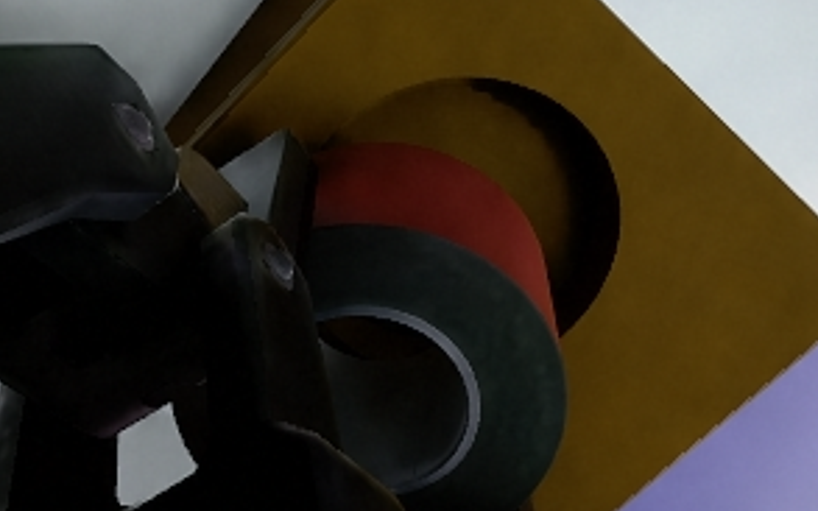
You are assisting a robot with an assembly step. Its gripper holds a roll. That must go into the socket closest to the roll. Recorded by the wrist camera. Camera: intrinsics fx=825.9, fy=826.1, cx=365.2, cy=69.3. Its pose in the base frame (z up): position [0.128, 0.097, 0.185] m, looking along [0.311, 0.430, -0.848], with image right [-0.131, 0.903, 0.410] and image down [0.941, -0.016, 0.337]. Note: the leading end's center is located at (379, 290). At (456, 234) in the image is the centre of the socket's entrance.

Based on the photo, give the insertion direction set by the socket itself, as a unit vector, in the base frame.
[0.06, 0.41, -0.91]
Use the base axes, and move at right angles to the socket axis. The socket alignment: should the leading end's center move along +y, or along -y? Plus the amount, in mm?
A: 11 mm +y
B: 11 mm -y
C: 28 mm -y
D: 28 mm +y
A
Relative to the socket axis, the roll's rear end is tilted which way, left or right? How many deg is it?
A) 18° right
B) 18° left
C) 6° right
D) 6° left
D
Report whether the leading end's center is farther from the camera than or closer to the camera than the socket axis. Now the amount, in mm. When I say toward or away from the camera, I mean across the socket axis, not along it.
5 mm farther
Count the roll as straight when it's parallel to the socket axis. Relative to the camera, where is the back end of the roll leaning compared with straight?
Away from the camera
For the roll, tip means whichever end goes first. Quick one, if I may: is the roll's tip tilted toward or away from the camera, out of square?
Toward
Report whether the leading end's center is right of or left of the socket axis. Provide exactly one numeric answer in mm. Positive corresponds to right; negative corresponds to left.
-13
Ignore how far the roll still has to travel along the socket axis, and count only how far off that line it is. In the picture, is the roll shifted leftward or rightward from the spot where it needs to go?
It's shifted leftward.
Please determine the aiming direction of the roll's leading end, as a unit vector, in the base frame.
[-0.02, 0.49, -0.87]
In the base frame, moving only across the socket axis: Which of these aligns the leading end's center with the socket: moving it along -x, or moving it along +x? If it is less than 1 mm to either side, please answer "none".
-x
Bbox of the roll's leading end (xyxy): [217, 141, 546, 423]
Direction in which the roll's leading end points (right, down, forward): [0.09, -0.32, 0.94]
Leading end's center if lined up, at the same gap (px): (460, 250)
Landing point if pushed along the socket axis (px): (378, 272)
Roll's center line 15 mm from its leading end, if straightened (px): (382, 345)
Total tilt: 7°
